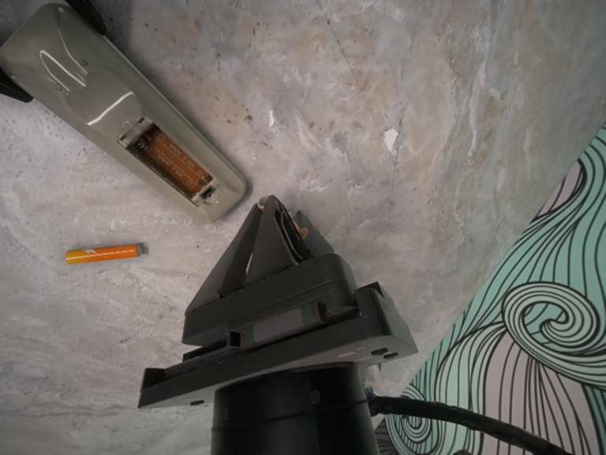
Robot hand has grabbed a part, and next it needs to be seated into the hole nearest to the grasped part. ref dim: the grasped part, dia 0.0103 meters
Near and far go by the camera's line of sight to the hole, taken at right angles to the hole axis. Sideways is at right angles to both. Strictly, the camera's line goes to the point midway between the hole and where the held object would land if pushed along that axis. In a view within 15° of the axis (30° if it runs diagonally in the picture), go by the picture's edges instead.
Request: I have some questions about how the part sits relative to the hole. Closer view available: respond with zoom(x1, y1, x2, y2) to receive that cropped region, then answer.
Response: zoom(250, 180, 350, 280)
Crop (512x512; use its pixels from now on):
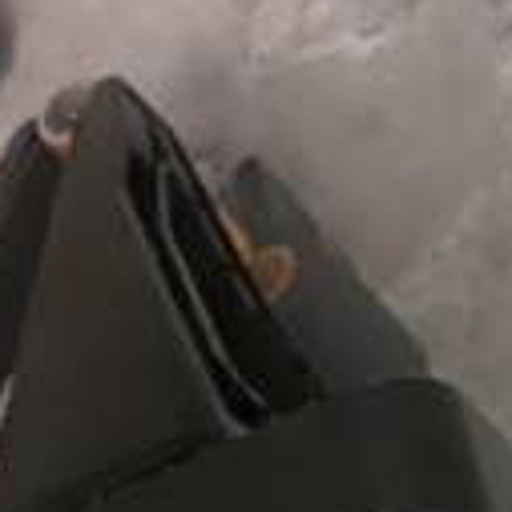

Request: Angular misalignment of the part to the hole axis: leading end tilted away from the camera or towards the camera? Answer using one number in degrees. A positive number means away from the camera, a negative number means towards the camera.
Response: 18

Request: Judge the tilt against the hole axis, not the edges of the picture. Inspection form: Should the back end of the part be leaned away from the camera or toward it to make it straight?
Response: The back end should be leaned 18° away from the camera.
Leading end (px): (224, 261)
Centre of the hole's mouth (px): (260, 278)
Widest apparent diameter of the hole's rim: 71 px
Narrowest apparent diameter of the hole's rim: 39 px
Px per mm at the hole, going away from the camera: 3.5
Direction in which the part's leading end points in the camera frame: [0.43, 0.46, 0.78]
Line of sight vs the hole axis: 57°
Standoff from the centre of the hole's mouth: 7.0 mm
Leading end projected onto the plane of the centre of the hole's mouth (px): (251, 288)
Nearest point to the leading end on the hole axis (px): (233, 252)
